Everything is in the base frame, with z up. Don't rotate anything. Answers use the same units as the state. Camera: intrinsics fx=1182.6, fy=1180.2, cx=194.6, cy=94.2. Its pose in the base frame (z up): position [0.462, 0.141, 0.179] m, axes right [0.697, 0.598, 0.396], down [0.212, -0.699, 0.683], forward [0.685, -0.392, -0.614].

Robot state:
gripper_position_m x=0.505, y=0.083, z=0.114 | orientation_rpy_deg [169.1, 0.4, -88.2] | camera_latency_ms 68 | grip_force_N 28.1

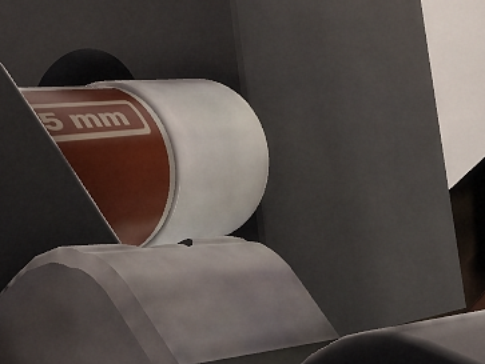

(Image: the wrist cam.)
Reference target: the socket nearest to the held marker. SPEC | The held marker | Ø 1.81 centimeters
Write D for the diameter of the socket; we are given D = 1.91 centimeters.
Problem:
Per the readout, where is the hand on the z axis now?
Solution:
0.114 m
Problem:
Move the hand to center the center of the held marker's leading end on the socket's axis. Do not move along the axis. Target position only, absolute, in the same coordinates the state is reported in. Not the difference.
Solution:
x=0.501, y=0.072, z=0.098
